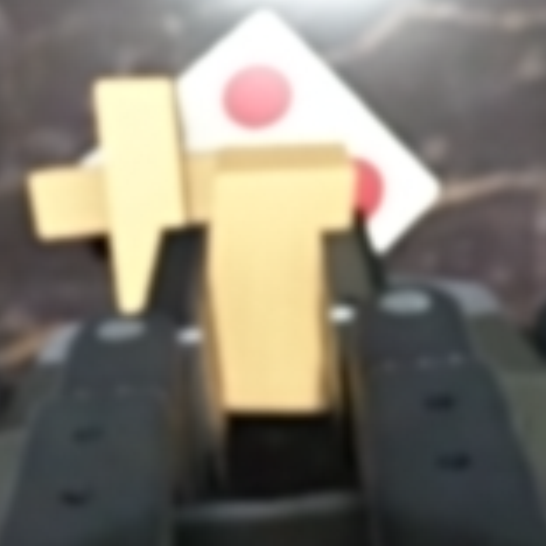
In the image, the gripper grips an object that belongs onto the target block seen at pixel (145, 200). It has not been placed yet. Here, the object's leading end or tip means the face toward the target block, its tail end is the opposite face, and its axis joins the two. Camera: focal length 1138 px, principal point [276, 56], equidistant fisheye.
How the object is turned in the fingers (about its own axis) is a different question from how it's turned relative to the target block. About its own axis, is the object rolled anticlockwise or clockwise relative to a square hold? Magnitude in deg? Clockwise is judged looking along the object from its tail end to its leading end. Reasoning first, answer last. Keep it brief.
Across its leading end, its midline runs from [213, 249] to [337, 257]
Square in the fingers, that would run from [214, 258] to [337, 247]
So it's rolled about 10° clockwise
Final answer: 10 degrees clockwise
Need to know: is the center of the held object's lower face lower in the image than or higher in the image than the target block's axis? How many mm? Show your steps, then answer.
Leading end at [275, 253], target block at [145, 200]
Gap along the axis ≈ 31.1 mm
Pushed straight on, it lands at [277, 226]
Its miss has a component of 25.1 px toward the bottom of the picture
Scale that way ≈ 5.75 px/mm
Offset = 25.1 / 5.75 = 4.4 mm
Final answer: 4.4 mm lower
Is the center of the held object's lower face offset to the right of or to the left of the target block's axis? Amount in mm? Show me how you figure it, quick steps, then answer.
Leading end at [275, 253], target block at [145, 200]
Gap along the axis ≈ 31.1 mm
Pushed straight on, it lands at [277, 226]
Its miss has a component of 132.1 px to the right
Scale that way ≈ 5.79 px/mm
Offset = 132.1 / 5.79 = 22.8 mm
Final answer: 22.8 mm right
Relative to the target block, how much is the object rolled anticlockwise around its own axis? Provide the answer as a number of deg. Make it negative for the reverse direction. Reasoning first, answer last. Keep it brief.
Across its leading end, its midline runs from [213, 249] to [337, 257]
Matched to the target block, that would run from [214, 259] to [337, 247]
So it's rolled about 10° clockwise
Final answer: -10
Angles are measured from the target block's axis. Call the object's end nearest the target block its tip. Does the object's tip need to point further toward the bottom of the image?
Yes
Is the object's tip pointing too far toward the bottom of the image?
No
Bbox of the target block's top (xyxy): [95, 76, 195, 320]
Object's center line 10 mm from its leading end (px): [275, 281]
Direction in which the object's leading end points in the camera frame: [0.00, -0.22, 0.98]
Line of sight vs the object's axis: 22 degrees
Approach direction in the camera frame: [0.01, 0.02, 1.00]
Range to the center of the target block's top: 19.8 cm
